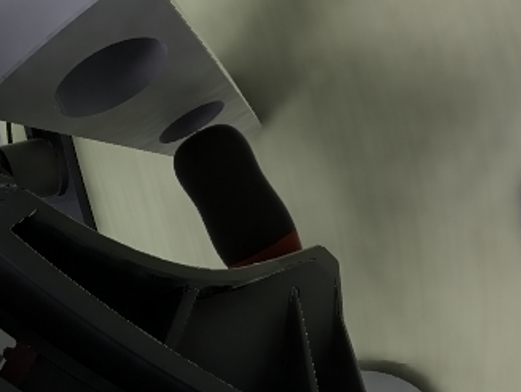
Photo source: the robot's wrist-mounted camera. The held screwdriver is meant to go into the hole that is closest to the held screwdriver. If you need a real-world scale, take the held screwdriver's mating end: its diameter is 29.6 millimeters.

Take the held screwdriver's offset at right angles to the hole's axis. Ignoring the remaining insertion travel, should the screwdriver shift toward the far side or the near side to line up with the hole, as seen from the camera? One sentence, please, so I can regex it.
It should shift toward the far side.
